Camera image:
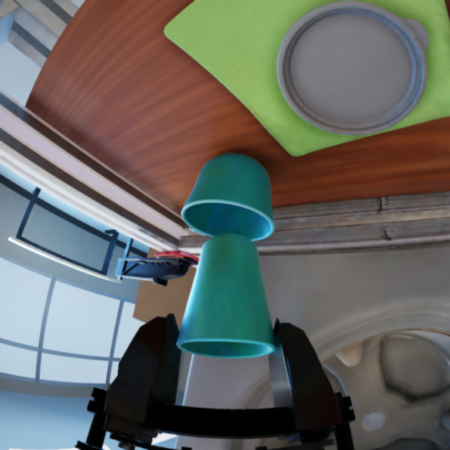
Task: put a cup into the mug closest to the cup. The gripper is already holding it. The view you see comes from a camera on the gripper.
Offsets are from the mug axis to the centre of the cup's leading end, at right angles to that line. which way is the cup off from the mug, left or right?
right
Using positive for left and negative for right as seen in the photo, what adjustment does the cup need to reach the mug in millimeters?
+4 mm
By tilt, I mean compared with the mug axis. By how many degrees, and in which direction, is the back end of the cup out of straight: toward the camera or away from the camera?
20°, toward the camera
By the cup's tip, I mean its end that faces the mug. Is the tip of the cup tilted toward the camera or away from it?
away
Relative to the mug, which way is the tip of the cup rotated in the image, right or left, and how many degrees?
Left, 6 degrees
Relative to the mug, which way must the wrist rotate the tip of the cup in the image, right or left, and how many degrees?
Right, 6 degrees
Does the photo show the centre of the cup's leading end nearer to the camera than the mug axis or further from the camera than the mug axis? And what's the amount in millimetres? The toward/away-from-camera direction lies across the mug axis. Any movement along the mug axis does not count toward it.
Nearer, 12 mm
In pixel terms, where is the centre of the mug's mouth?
(227, 225)
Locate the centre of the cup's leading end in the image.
(229, 250)
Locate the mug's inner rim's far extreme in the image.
(225, 239)
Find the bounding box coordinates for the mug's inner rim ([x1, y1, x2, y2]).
[183, 203, 271, 240]
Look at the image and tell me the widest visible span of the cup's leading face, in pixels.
56 px
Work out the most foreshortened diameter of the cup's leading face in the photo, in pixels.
33 px
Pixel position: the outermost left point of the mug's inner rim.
(184, 217)
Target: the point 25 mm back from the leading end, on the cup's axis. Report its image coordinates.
(228, 293)
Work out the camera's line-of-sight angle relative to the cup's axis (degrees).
54°
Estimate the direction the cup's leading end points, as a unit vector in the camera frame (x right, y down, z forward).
[0.04, -0.74, 0.67]
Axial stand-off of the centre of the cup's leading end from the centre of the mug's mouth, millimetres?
19 mm
